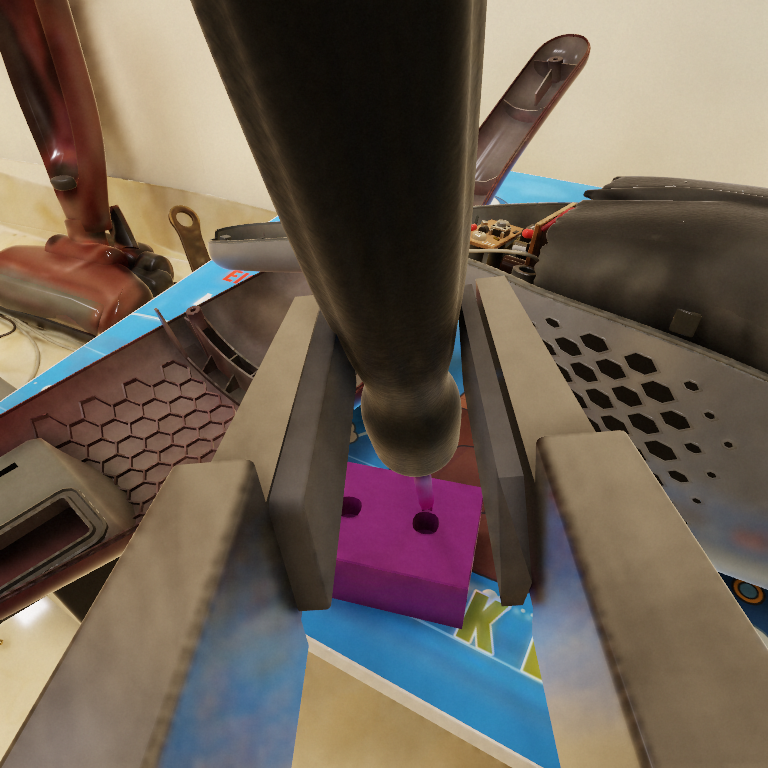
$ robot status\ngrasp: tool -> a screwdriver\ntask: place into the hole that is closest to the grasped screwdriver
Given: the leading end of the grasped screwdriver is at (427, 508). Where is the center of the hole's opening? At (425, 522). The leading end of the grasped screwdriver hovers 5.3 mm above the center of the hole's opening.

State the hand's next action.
Swing the screwdriver's rear end 3° to the right and 25° further from the camera, pivoting on its bottom. Move the screwdriver 1.9 mm nearer to the camera. Then push it straight in.
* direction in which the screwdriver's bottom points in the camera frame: [0.10, 0.40, 0.91]
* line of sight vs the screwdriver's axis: 12°
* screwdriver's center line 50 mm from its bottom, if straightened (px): (433, 396)
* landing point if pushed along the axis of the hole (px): (426, 518)
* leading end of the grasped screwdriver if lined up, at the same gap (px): (426, 513)
